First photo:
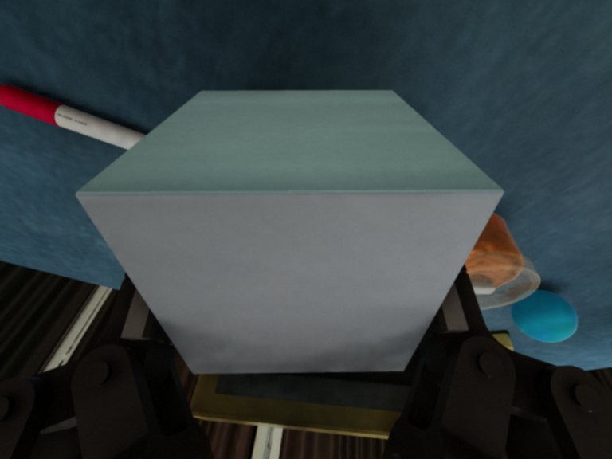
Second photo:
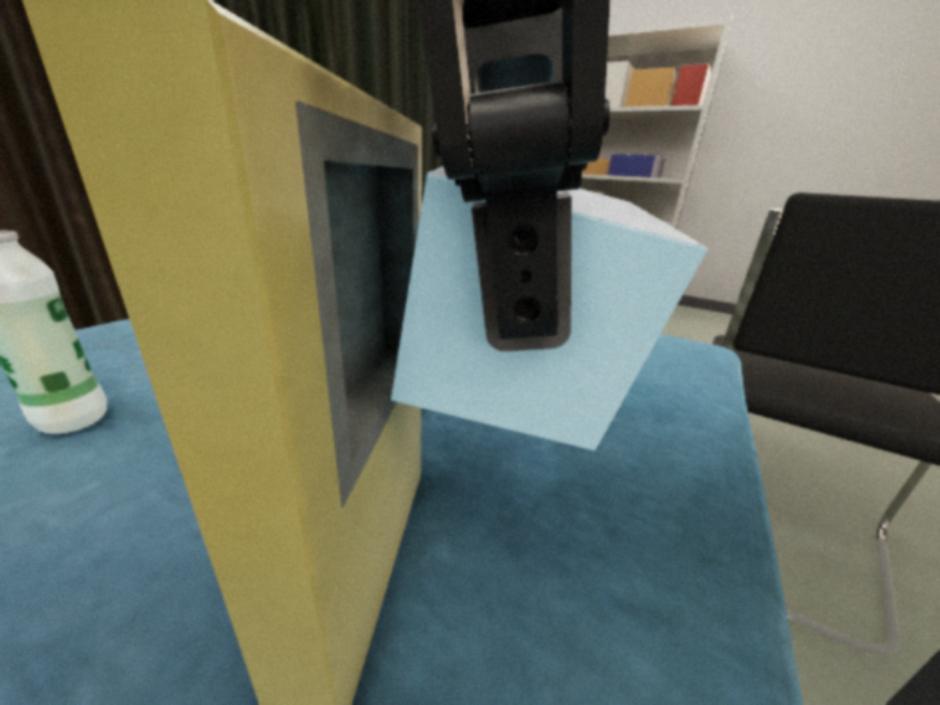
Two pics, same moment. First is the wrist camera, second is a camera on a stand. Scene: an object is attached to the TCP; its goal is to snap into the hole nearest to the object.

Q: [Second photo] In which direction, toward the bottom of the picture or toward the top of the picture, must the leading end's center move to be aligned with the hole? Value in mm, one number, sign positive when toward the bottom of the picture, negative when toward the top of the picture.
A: 10.1

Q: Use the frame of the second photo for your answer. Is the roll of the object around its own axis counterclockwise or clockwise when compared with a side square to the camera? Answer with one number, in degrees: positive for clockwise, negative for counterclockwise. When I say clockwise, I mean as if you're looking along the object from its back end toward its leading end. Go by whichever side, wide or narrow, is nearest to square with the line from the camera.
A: -19.7

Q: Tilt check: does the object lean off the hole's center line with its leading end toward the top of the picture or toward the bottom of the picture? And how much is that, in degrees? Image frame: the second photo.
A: up, 9.8 degrees

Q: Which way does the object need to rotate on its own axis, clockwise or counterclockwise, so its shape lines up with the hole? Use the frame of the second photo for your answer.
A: clockwise

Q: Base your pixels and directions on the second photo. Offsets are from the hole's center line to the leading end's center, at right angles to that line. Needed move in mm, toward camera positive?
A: 16.3 mm

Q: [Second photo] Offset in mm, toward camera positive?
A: -16.3 mm

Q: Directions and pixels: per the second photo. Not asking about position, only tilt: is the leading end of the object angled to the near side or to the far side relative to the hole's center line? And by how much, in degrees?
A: near side, 3.8 degrees

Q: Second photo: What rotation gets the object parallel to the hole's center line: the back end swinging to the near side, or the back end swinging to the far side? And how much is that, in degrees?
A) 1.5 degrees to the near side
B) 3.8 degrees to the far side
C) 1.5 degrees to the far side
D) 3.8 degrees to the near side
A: D
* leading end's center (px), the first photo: [299, 287]
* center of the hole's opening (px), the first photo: [339, 290]
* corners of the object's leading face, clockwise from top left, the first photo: [233, 235], [365, 234], [404, 371], [192, 374]
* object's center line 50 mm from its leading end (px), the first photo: [296, 186]
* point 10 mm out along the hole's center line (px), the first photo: [341, 279]
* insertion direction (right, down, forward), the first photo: [-0.01, 0.64, 0.77]
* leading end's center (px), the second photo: [429, 267]
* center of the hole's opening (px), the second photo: [387, 294]
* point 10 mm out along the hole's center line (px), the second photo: [417, 296]
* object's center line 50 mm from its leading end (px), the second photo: [563, 302]
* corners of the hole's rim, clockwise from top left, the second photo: [323, 159], [413, 169], [414, 351], [351, 463]
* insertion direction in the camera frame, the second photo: [-0.99, -0.09, 0.06]
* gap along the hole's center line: 10.1 mm
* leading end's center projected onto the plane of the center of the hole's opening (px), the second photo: [401, 265]
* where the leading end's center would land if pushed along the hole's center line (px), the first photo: [299, 298]
